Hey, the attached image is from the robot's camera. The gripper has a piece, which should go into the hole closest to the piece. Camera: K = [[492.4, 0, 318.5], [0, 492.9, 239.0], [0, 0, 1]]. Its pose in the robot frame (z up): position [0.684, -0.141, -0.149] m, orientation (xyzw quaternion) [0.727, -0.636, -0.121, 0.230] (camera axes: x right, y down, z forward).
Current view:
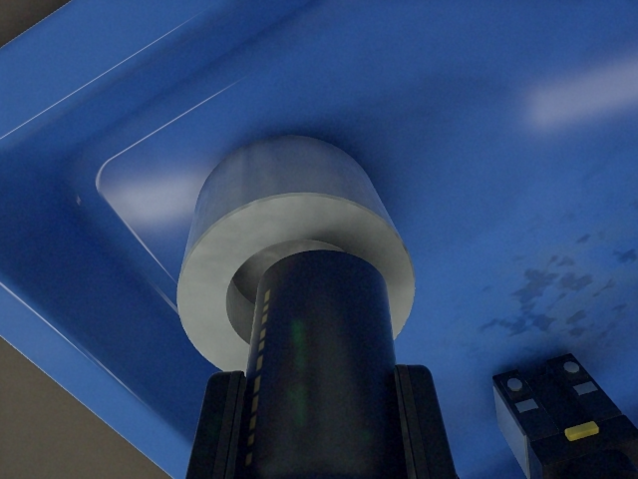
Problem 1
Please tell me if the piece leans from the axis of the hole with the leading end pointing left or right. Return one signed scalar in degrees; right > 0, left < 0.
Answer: 9
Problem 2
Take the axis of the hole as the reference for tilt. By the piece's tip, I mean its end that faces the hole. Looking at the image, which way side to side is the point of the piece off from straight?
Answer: Right
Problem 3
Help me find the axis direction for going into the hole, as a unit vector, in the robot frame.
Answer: [0.00, 0.00, -1.00]
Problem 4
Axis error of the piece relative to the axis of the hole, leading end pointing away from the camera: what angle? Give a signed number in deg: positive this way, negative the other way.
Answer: -13
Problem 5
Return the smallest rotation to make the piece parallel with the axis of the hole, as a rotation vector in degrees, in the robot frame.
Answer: [5, 14, 0]
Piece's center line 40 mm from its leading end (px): [321, 466]
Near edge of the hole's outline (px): [287, 240]
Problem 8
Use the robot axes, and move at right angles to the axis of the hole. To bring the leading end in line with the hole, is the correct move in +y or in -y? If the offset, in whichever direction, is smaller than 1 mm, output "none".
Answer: +y
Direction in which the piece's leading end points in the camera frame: [0.01, -0.68, 0.73]
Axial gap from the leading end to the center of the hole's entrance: 4.3 mm
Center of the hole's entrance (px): [299, 302]
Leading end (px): [322, 293]
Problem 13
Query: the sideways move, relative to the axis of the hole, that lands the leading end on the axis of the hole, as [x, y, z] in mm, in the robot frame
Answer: [-6.3, 4.2, 0.0]
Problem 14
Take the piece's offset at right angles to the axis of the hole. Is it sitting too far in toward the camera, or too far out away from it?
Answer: Too far in toward the camera
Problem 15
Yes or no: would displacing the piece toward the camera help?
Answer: No
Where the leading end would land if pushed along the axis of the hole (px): [320, 282]
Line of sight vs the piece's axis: 49°
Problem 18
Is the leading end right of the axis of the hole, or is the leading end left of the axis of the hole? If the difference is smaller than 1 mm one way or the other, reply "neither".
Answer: Right
